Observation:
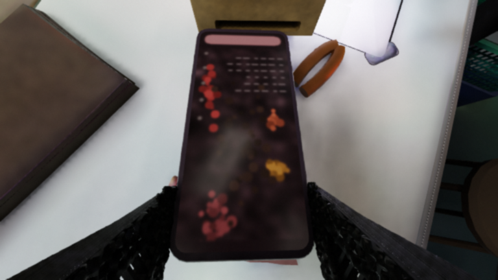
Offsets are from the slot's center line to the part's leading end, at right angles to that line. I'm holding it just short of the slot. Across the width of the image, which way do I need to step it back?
To the right.
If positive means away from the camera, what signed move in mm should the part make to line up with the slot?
+5.4 mm
